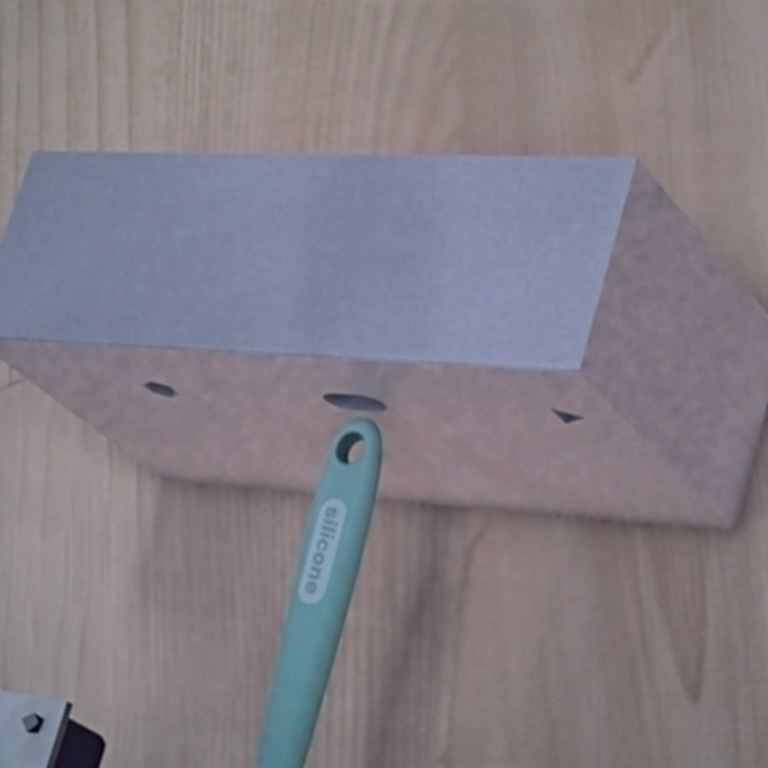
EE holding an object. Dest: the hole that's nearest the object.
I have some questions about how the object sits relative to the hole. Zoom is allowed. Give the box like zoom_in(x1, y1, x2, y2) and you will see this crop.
zoom_in(290, 300, 580, 590)
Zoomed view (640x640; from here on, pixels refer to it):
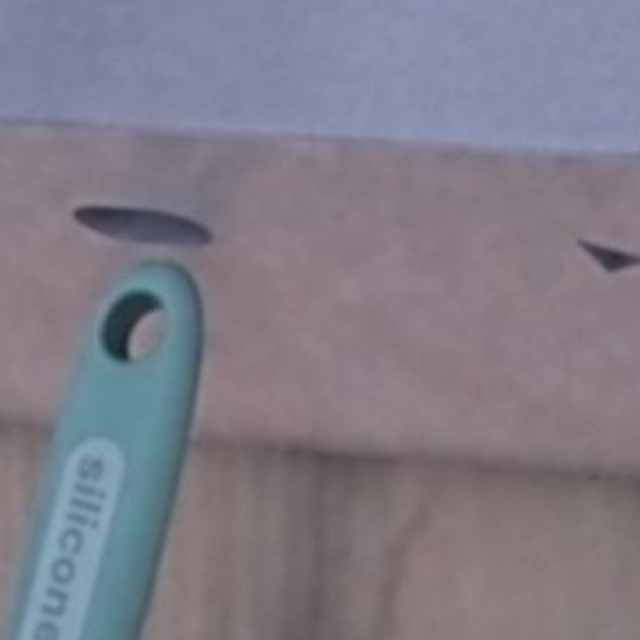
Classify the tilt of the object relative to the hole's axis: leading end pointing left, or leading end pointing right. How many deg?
3° left
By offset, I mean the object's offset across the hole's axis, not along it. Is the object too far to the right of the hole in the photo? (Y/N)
Y
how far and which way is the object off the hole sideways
3.2 mm right
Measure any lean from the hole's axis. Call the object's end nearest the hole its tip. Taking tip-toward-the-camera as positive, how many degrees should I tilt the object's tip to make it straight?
-5 degrees
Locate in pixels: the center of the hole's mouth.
(143,226)
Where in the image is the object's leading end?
(165,261)
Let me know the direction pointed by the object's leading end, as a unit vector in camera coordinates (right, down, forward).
[0.23, -0.94, 0.25]
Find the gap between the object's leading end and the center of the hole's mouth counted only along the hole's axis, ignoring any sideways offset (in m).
0.0026
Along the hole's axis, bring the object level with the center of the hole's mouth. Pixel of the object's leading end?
(172,238)
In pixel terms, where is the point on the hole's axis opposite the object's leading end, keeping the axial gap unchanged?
(136,249)
